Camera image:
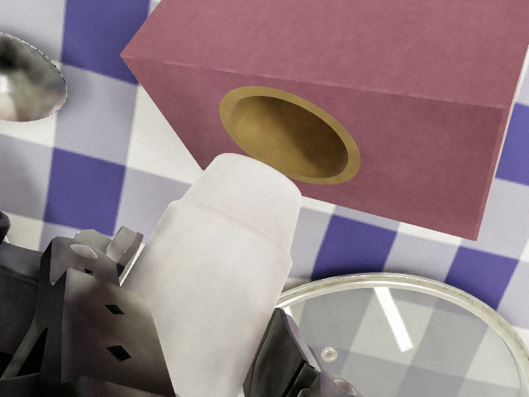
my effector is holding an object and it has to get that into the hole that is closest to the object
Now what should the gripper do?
Swing the object's tail end 7.9° towards the camera, pivoting on its leading end. Shift the object 2 mm right and 3 mm away from the camera. Then push it straight in.
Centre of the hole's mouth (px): [287, 140]
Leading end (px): [261, 174]
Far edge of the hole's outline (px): [274, 165]
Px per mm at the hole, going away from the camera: 1.5
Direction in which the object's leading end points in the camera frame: [0.43, -0.87, 0.24]
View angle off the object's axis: 73.8°
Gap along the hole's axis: 16 mm
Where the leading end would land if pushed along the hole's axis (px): [283, 132]
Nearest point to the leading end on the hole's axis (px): [266, 182]
